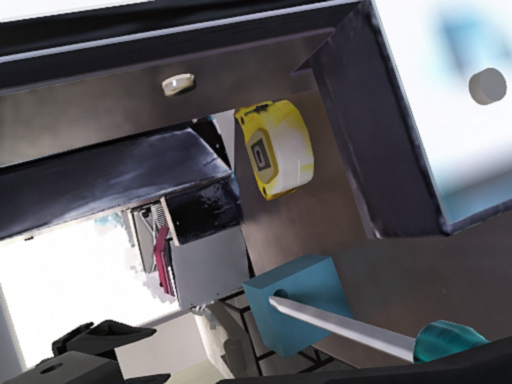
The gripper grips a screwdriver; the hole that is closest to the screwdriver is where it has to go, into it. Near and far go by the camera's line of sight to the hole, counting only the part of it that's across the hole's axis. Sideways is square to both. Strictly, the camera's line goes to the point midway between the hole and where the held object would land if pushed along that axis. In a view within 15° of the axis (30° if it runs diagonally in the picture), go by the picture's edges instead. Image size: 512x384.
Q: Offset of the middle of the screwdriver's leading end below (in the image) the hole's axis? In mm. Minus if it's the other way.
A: 3.9
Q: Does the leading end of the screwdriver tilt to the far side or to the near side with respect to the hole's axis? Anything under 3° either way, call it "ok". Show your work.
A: Leading end at (270, 300)
50 mm back along its center line: (308, 316)
If it were straight, that would be at (307, 315)
The difference has a component of 0.9 px to the far side
At about 1.9 px/mm, that's 0.9 / 1.9 = 0.5 mm
Its back end leans asin(0.5 / 50) = 1° that way, so its leading end points to the near side
Answer: ok
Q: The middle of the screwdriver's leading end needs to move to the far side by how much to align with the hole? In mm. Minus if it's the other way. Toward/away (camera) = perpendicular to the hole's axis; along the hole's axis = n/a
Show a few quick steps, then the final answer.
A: Leading end at (270, 300), hole at (280, 297)
Gap along the axis ≈ 3.1 mm
Pushed straight in, it lands at (268, 300)
Its miss has a component of 10.9 px to the near side
Scale that way ≈ 1.56 px/mm
Offset = 10.9 / 1.56 = 7.0 mm
Answer: 7.0
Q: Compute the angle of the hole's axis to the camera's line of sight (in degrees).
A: 24
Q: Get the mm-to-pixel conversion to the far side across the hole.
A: 1.5
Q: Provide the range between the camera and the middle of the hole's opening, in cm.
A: 27.0 cm
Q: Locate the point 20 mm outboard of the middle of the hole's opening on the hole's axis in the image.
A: (294, 302)
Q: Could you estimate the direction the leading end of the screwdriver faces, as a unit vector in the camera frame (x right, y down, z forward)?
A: [-0.34, 0.09, 0.94]
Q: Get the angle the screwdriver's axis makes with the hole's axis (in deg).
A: 1
